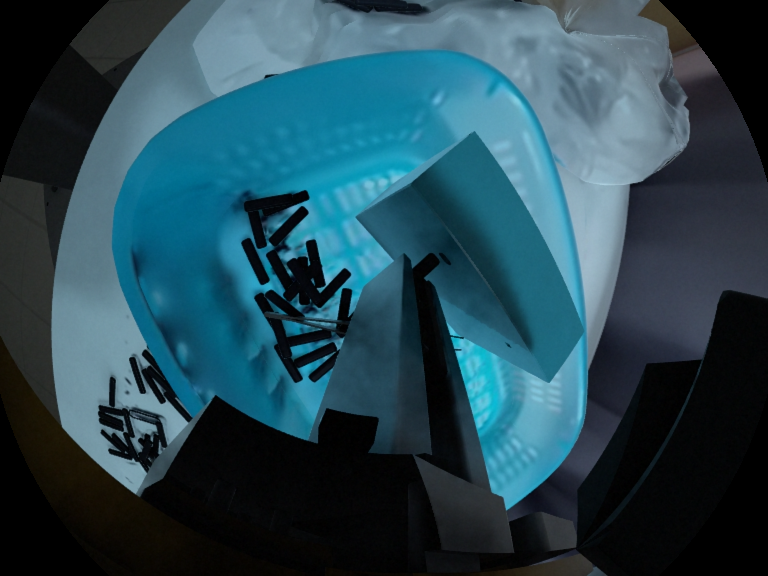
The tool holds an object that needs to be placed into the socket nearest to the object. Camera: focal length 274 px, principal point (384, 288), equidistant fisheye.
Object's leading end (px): (436, 256)
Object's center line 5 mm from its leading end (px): (426, 266)
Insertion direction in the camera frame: [0.70, -0.70, 0.11]
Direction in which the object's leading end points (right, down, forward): [0.73, -0.67, -0.15]
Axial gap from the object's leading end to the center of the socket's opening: 1.5 mm
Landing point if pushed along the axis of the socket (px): (439, 253)
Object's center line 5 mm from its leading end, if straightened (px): (427, 266)
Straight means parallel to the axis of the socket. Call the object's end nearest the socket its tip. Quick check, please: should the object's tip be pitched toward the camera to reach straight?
No
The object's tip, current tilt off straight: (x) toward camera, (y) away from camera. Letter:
x
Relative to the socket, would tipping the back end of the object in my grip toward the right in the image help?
Yes
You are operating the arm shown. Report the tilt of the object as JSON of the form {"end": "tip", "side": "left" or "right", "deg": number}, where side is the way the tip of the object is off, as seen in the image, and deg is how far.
{"end": "tip", "side": "right", "deg": 4}
